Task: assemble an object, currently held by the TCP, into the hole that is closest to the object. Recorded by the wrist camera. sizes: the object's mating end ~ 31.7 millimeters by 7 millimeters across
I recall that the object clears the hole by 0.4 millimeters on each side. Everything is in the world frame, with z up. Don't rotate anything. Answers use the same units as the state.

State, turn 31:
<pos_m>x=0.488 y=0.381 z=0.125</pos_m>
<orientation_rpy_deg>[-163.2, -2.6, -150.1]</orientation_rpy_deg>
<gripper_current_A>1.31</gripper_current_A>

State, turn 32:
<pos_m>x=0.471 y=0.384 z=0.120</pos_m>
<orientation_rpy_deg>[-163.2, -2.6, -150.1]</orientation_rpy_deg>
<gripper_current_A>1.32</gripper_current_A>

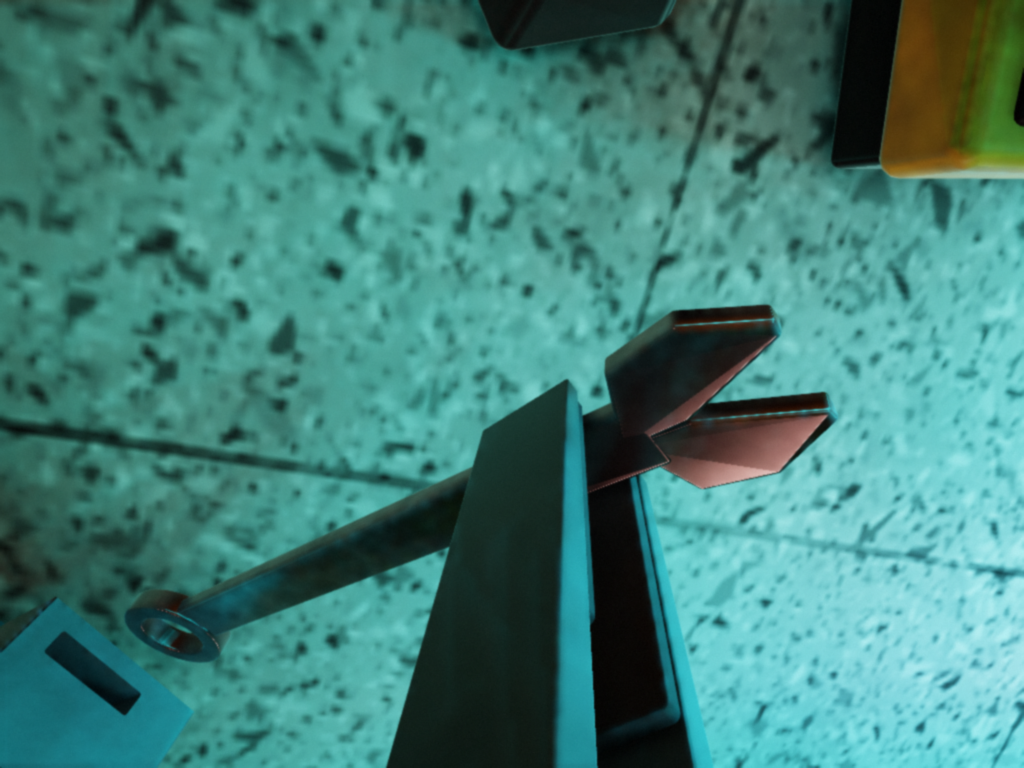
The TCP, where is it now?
x=0.471 y=0.384 z=0.120
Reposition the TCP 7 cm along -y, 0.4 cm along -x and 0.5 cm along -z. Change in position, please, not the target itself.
x=-0.004 y=-0.070 z=-0.005
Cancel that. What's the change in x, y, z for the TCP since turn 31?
x=-0.017 y=0.003 z=-0.005
